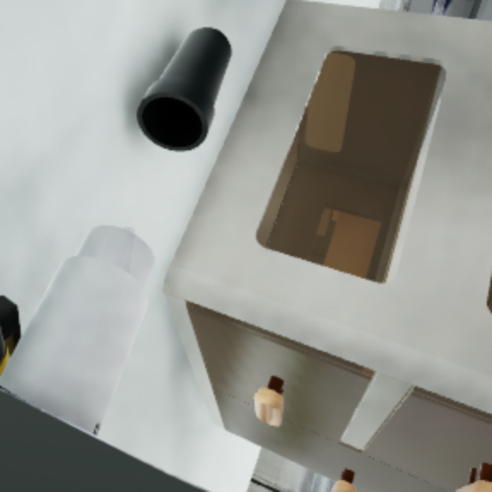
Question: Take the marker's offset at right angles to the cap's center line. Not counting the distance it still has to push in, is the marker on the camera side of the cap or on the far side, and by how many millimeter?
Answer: On the camera side, 4.4 mm.
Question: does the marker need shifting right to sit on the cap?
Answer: no
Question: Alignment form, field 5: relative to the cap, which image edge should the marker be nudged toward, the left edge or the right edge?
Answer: Left edge
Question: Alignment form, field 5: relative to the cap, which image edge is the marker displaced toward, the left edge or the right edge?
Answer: Right edge
